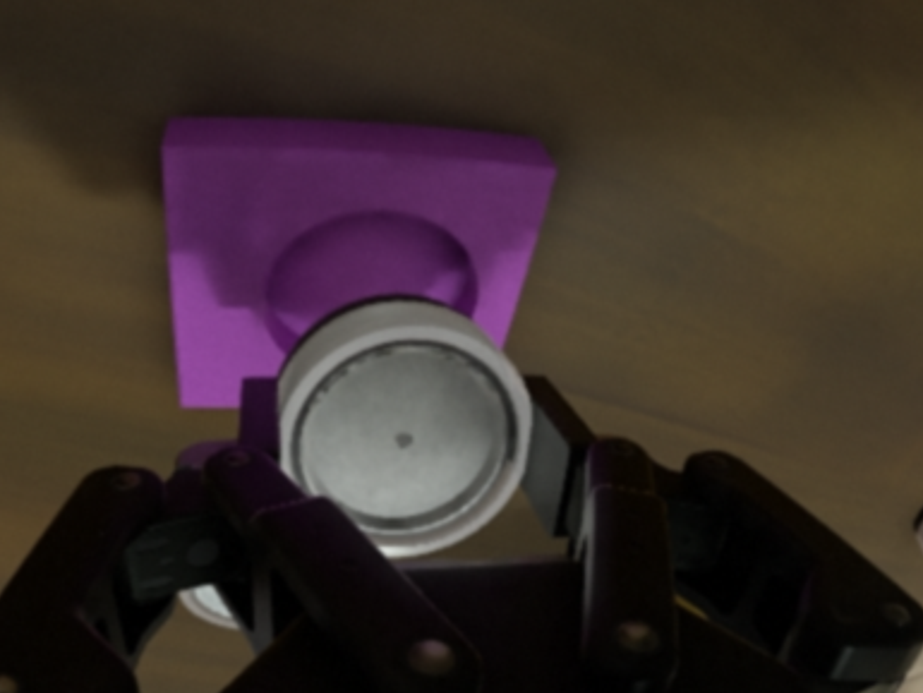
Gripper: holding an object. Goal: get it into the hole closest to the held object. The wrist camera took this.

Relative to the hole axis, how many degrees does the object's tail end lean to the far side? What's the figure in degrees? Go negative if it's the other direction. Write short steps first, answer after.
Leading end at (390, 405)
20 mm back along its center line: (405, 444)
If it were straight, that would be at (400, 470)
The difference has a component of 19.8 px to the near side
At about 2.76 px/mm, that's 19.8 / 2.76 = 7.2 mm
Its tail end leans asin(7.2 / 20) = 21° that way, so its leading end points to the far side
Answer: -21
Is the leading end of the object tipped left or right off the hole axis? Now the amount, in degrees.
Left, 5°
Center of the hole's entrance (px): (370, 302)
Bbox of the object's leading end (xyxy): [271, 291, 503, 505]
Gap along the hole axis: 36.9 mm
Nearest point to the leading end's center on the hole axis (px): (386, 399)
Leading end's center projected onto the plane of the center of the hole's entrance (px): (374, 309)
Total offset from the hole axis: 2.7 mm
